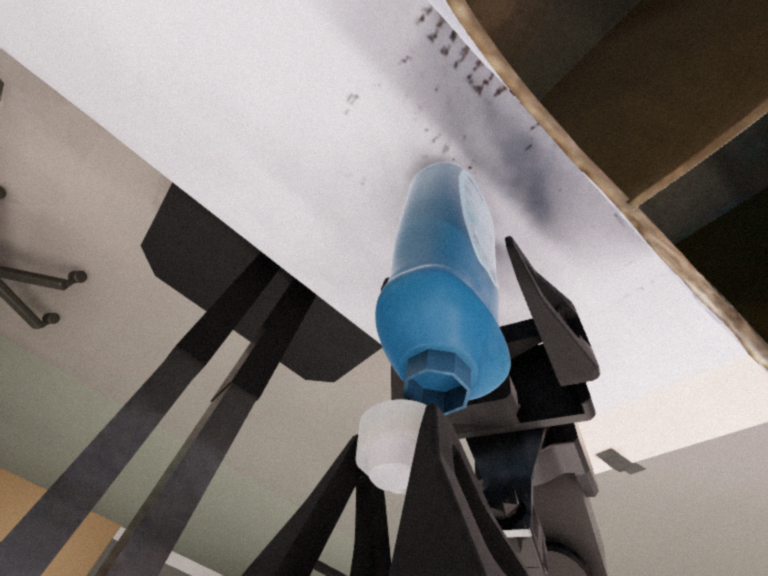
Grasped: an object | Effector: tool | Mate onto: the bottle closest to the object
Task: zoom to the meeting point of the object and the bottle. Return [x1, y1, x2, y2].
[340, 340, 540, 540]
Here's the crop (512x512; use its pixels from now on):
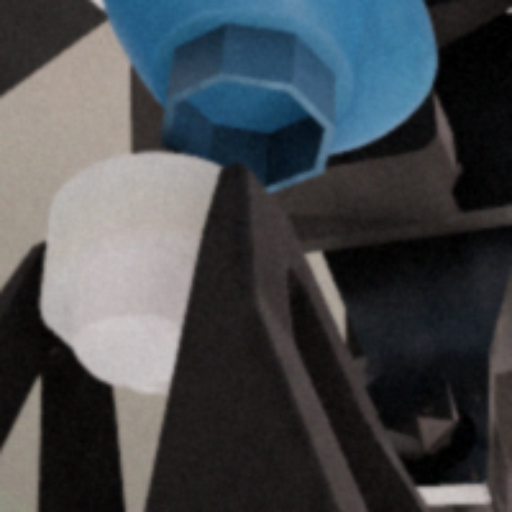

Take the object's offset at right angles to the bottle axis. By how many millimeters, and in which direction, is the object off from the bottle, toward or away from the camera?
11.9 mm away from the camera

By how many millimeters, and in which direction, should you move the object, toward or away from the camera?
11.9 mm toward the camera

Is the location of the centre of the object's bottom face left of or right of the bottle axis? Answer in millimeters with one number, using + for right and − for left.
-11.7

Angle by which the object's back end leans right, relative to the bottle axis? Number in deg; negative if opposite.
9
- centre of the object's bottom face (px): (155, 221)
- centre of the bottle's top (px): (244, 136)
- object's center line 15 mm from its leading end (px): (157, 316)
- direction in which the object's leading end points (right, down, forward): [0.01, -0.56, 0.83]
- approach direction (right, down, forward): [0.17, -0.56, 0.81]
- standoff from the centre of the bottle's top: 8.6 mm
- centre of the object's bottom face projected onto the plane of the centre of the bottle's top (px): (162, 174)
